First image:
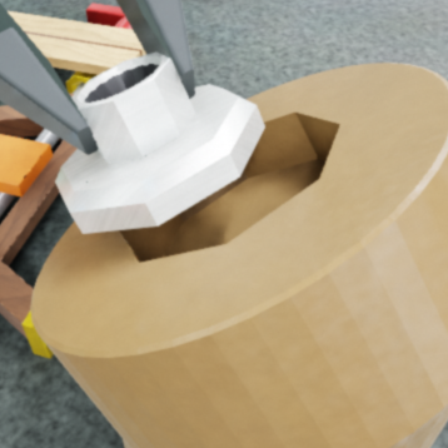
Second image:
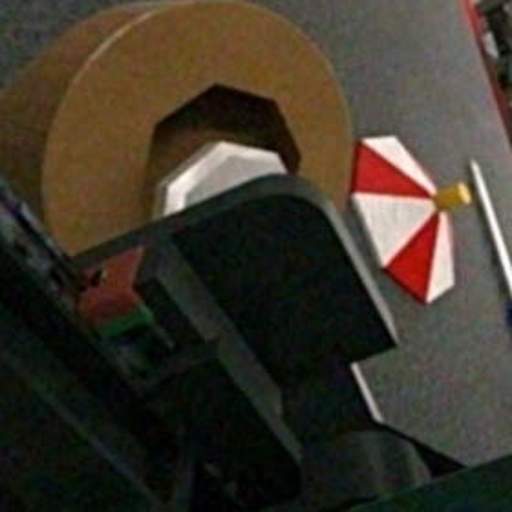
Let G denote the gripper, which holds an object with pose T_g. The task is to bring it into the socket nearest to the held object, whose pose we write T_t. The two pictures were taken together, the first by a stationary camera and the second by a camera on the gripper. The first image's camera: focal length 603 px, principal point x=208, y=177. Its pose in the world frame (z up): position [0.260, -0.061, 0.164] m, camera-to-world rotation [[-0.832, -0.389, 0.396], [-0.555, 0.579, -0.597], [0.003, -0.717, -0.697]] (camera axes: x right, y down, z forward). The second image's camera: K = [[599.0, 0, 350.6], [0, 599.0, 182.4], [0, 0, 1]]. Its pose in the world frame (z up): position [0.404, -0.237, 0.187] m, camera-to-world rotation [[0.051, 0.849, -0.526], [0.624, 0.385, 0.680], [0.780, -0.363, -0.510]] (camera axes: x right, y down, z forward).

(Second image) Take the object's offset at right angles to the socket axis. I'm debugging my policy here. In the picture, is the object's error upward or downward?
Downward
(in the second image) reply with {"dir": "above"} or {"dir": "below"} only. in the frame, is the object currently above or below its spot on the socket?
{"dir": "below"}
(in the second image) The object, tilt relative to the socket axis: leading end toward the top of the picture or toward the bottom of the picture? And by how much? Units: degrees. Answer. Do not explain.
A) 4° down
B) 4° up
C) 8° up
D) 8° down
D
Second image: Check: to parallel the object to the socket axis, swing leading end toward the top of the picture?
Yes
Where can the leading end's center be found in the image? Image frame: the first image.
x=163, y=166
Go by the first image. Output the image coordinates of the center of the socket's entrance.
x=225, y=179
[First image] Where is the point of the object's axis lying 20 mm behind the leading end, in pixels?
x=125, y=90
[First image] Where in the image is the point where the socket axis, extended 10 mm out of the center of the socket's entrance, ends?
x=203, y=142
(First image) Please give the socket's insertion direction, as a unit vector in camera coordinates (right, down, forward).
[0.48, 0.80, 0.36]
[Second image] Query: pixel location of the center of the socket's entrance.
x=228, y=177
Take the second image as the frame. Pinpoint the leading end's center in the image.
x=225, y=229
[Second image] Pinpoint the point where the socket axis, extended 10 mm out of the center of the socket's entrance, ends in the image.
x=247, y=183
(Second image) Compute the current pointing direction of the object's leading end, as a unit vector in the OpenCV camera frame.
[-0.73, -0.06, 0.68]
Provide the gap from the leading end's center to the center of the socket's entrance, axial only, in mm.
6.8 mm
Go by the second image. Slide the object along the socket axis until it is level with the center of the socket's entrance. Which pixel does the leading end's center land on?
x=212, y=223
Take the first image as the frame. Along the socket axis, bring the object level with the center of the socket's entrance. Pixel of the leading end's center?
x=178, y=189
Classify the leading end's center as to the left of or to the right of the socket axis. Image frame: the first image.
Left
